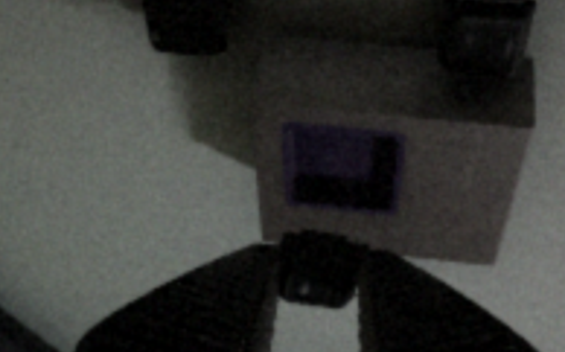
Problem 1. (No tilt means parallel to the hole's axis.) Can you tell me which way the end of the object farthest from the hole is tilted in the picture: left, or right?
Right

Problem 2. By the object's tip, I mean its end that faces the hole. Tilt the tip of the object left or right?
Right

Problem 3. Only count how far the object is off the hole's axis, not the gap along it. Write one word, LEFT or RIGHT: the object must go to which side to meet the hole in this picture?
RIGHT

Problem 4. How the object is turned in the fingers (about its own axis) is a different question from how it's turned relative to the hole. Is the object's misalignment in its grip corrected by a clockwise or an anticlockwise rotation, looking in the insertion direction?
Anticlockwise

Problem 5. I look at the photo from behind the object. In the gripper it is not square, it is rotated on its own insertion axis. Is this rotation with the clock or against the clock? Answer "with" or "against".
with

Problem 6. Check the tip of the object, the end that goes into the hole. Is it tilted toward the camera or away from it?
Away from it

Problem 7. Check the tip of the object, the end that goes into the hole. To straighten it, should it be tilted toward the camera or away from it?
Toward the camera

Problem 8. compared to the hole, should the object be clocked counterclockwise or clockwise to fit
counterclockwise

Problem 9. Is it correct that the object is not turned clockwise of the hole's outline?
No
